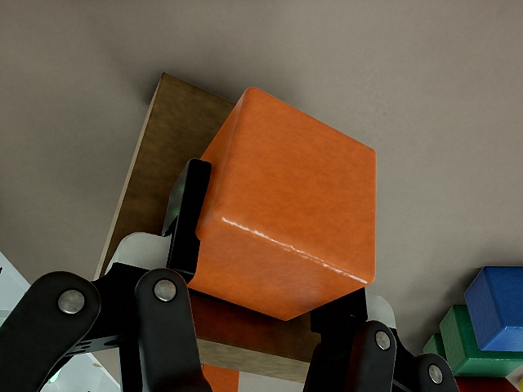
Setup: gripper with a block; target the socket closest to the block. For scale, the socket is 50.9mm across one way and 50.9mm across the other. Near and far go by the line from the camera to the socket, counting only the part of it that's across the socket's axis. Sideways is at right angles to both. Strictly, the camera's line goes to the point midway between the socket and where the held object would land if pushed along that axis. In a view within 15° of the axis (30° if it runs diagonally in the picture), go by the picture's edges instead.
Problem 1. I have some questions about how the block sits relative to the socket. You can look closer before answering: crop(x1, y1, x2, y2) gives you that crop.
crop(50, 102, 340, 392)
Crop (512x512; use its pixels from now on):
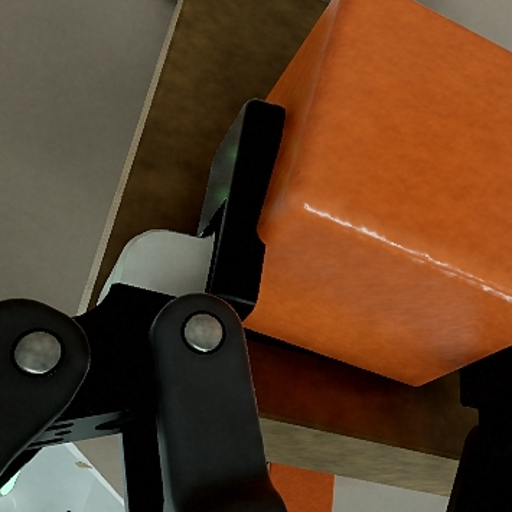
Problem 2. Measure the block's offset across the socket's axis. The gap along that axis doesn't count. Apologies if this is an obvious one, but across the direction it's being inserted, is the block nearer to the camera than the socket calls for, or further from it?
nearer
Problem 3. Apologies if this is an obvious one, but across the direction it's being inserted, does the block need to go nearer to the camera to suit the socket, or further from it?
further
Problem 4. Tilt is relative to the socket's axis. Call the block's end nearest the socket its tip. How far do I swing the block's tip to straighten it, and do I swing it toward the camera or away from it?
5°, toward the camera
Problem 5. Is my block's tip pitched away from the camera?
Yes.
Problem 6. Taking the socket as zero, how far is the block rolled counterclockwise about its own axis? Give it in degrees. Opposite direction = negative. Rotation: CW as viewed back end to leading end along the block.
-5
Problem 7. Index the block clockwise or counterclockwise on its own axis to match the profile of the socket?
Counterclockwise
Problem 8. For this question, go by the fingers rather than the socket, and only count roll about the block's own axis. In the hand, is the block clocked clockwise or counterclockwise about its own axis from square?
Clockwise
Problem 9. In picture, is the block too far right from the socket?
No
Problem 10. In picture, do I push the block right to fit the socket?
Yes
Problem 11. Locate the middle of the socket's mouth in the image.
[334, 248]
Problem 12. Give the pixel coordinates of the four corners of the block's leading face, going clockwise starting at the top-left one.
[257, 110], [443, 192], [417, 390], [190, 311]
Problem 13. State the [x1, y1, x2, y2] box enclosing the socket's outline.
[199, 120, 435, 387]
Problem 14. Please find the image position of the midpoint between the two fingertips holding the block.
[382, 161]
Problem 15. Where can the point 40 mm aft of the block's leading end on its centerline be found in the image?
[432, 157]
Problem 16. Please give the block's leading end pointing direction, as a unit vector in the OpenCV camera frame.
[-0.46, 0.45, 0.77]
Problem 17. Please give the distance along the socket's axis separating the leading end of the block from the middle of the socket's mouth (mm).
4.2 mm
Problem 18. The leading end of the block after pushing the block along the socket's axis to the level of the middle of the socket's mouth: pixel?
[325, 253]
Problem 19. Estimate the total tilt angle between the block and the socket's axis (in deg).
6°
